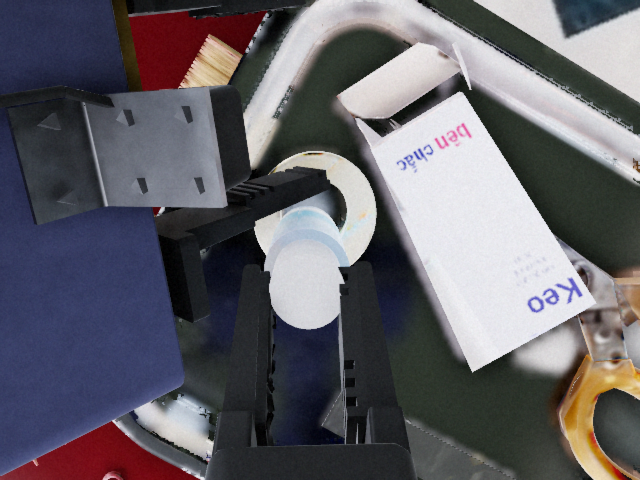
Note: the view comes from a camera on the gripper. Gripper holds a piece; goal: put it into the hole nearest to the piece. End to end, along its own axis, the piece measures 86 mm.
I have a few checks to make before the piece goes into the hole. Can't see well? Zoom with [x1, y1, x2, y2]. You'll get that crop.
[190, 130, 360, 300]
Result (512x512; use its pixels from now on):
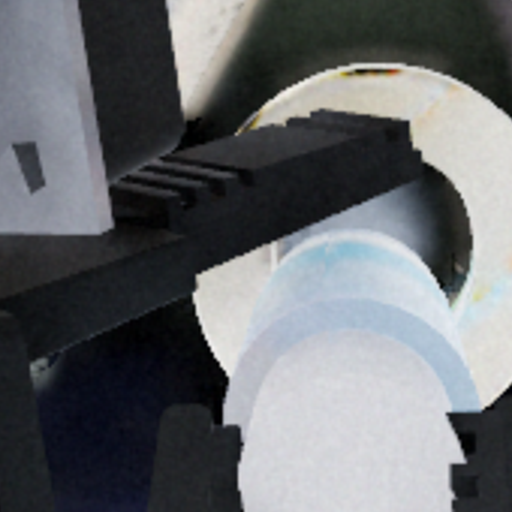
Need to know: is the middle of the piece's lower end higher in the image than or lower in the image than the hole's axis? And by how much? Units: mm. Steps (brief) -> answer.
Leading end at (353,321), hole at (375,258)
Gap along the axis ≈ 28.6 mm
Pushed straight in, it lands at (351,290)
Its miss has a component of 32.2 px toward the bottom of the picture
Scale that way ≈ 7.82 px/mm
Offset = 32.2 / 7.82 = 4.1 mm
Answer: lower, 4.1 mm
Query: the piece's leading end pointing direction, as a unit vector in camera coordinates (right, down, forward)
[-0.02, -0.14, 0.99]
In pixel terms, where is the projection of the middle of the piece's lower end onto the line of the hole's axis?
(380,284)
